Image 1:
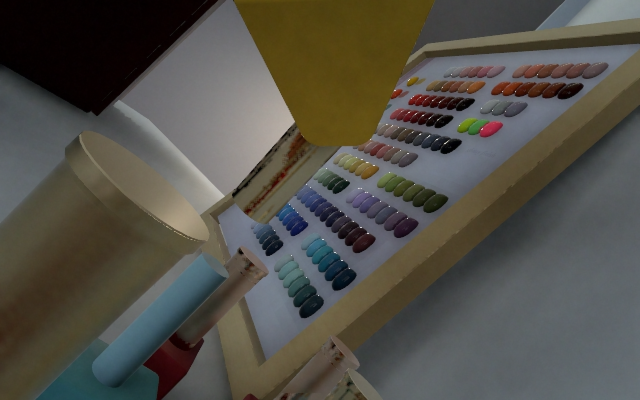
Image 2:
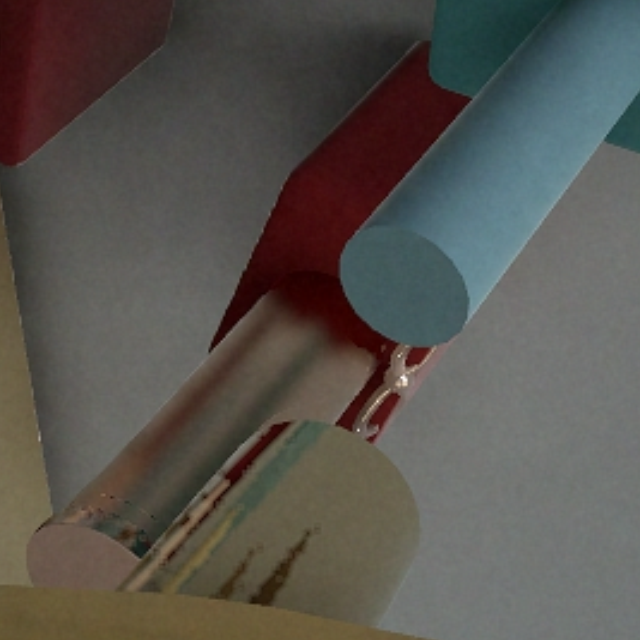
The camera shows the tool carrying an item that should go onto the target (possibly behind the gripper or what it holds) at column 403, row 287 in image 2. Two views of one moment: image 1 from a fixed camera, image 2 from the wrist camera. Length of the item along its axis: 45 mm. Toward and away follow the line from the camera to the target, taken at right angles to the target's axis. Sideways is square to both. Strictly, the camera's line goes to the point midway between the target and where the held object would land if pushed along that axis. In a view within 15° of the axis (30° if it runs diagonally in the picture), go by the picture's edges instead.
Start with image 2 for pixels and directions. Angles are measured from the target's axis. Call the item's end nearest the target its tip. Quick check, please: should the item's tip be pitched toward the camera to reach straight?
Yes
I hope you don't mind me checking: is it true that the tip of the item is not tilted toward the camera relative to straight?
Yes
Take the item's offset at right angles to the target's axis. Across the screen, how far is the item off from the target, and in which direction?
4.6 mm to the right
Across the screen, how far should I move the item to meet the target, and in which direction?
4.6 mm to the left
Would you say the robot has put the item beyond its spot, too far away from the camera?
Yes
